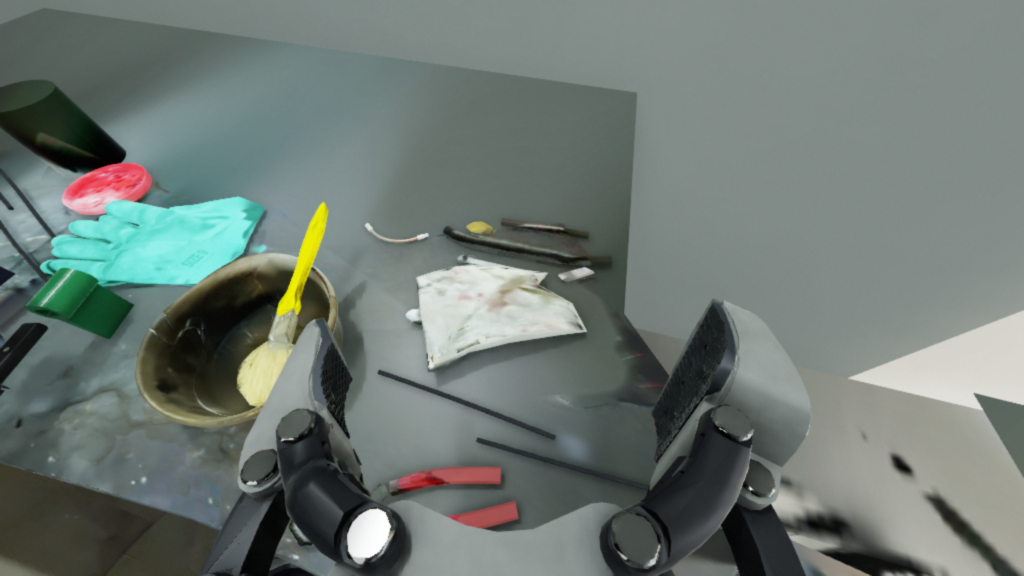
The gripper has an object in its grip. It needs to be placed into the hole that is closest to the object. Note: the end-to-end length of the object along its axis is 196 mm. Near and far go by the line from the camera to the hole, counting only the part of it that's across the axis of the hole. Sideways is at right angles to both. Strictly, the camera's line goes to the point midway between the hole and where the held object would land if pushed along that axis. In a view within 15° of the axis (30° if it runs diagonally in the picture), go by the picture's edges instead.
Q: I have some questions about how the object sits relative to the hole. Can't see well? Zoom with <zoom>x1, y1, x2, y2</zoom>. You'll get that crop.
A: <zoom>0, 290, 100, 390</zoom>
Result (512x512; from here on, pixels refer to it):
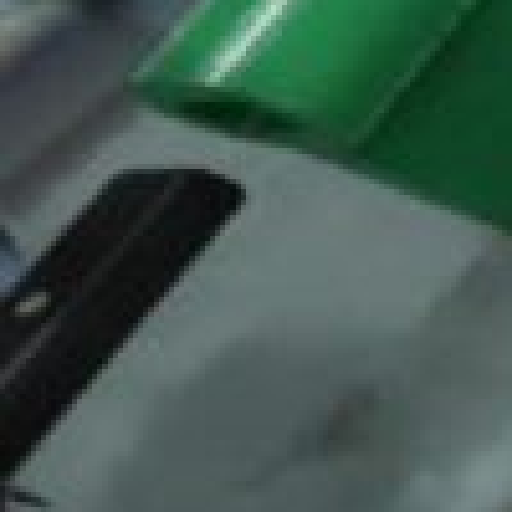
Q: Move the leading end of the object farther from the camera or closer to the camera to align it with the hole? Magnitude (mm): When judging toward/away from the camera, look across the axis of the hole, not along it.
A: Can't tell exactly from this view: somewhere between 4.0 mm closer and 9.0 mm farther. A closer look or another angle would help.
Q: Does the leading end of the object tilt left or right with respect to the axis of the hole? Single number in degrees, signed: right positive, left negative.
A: 0
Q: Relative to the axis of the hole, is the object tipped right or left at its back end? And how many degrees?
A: 0 deg
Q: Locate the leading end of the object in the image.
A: [192, 174]
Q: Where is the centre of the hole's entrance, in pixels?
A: [242, 118]
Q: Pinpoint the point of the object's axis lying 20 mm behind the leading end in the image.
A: [110, 268]
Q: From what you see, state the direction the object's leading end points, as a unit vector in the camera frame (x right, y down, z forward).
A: [0.00, -0.83, 0.56]
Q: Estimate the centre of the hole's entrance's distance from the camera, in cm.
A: 58.6 cm
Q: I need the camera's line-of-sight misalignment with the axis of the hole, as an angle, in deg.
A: 74
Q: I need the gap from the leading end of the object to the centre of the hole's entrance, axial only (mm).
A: 12.4
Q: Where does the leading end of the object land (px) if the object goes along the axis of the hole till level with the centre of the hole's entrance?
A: [240, 118]
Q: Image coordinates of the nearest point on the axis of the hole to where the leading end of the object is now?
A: [194, 174]
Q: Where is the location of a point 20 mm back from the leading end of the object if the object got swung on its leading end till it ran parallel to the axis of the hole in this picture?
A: [110, 269]
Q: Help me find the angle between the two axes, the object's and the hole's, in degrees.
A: 1
